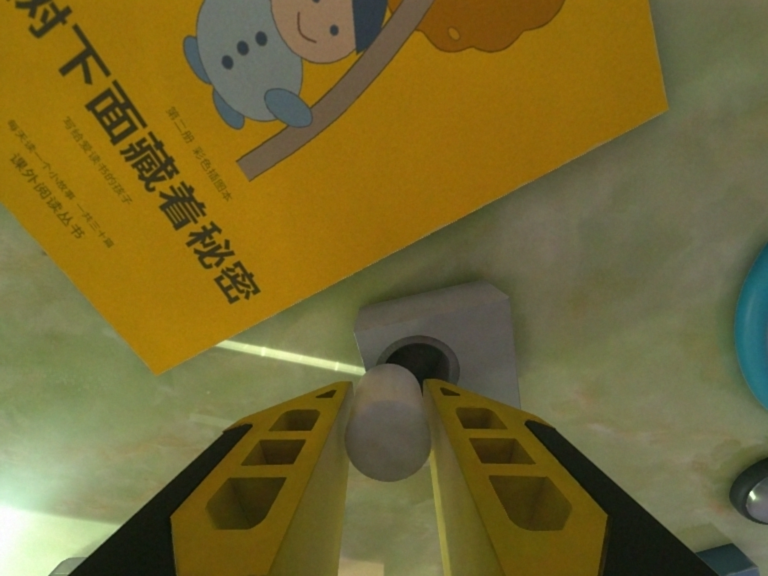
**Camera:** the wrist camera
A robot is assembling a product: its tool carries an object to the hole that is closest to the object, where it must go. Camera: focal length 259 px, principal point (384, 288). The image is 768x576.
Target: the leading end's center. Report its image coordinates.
(388, 395)
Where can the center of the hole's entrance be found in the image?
(417, 373)
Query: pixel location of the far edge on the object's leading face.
(391, 426)
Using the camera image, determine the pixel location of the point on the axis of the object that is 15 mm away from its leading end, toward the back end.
(388, 419)
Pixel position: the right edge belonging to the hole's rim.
(451, 370)
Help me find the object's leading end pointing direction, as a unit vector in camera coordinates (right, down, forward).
[0.02, -0.07, 1.00]
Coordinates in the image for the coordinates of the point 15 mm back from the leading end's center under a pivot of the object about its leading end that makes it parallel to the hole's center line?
(388, 428)
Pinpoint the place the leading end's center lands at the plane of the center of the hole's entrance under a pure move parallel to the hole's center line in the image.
(388, 389)
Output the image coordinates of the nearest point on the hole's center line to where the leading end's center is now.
(418, 379)
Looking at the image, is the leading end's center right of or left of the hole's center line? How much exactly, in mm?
11.5 mm left
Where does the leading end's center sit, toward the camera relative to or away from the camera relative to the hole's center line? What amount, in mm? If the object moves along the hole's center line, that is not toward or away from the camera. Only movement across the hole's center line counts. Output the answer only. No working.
5.8 mm away
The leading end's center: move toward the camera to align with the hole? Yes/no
yes
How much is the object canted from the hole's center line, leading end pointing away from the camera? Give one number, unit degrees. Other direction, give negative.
13
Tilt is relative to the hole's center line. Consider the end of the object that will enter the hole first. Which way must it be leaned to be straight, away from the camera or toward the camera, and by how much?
Toward the camera, 13°
